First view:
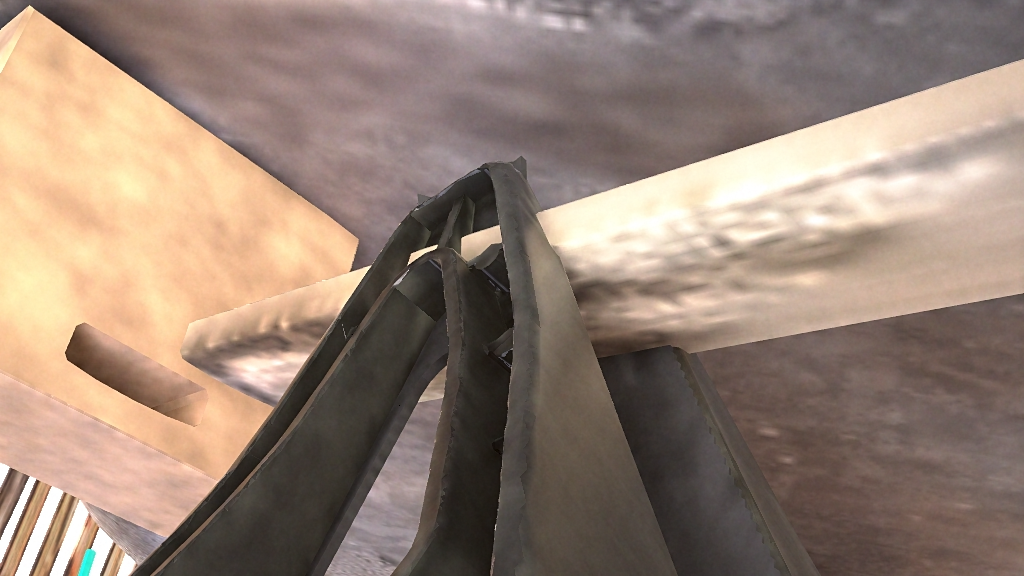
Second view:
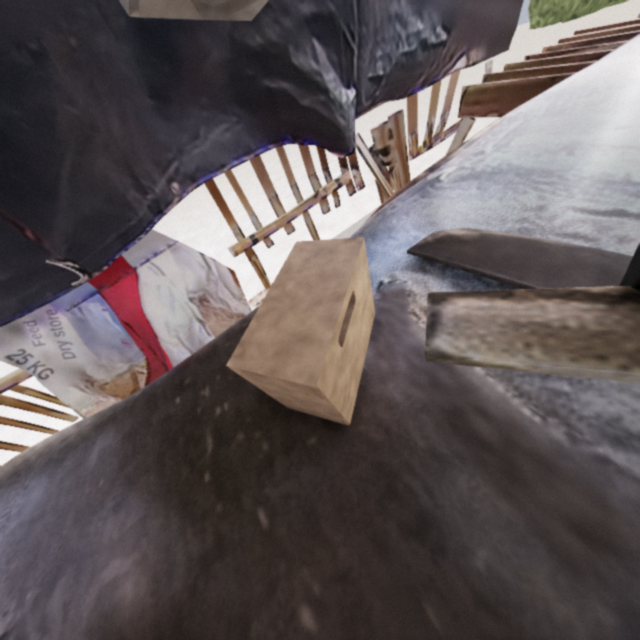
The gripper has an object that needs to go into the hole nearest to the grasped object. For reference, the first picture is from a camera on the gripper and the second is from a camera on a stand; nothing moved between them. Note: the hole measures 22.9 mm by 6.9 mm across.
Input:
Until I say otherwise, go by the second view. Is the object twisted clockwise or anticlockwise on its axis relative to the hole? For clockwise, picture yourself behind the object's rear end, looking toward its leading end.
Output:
Anticlockwise
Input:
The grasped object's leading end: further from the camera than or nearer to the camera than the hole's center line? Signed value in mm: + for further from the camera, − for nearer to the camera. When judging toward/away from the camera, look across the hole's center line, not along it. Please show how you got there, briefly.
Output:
The second view: leading end at (426, 324), hole at (347, 317)
The first view: leading end at (254, 374), hole at (139, 377)
Let g be the gap along the axis, d the offset away from the second view's camera, and s the offset downward in the second view
s ≈ 0.0 mm
In the second view it looks 23.6 mm out along the axis: 0.96 g + 0.29 d = 23.6
In the first view it looks 4.8 mm across the axis (down is positive): -0.98 d + 0.19 s = 4.8
Solving: g = 26.1 mm, d = -4.9 mm
=> -4.9
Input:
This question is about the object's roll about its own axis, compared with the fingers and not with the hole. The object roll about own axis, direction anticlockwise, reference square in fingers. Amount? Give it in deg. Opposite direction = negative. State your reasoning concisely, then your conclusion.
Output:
Across its leading end, its midline runs from (425, 358) to (427, 295)
Square in the fingers, that would run from (424, 356) to (427, 298)
So it's rolled about 8° anticlockwise
=> +8
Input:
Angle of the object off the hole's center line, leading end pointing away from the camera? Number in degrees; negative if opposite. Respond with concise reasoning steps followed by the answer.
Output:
If it were straight, the object would be seen about 92° from end-on
It's seen about 88° from end-on
Its rear end leans 92 - 88 = 4° nearer to the camera, so its leading end points further from the camera
=> +4
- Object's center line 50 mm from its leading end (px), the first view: (529, 308)
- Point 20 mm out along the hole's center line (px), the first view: (219, 347)
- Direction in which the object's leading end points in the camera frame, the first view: [-0.70, 0.18, 0.69]
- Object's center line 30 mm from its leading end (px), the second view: (567, 328)
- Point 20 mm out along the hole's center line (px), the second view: (405, 322)
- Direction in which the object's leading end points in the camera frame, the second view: [-0.89, -0.02, 0.46]
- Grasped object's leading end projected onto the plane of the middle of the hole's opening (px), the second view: (343, 317)
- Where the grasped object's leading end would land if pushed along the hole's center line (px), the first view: (146, 411)
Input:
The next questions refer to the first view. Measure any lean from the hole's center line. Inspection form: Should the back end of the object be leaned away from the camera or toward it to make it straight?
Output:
The back end should be leaned 4° away from the camera.
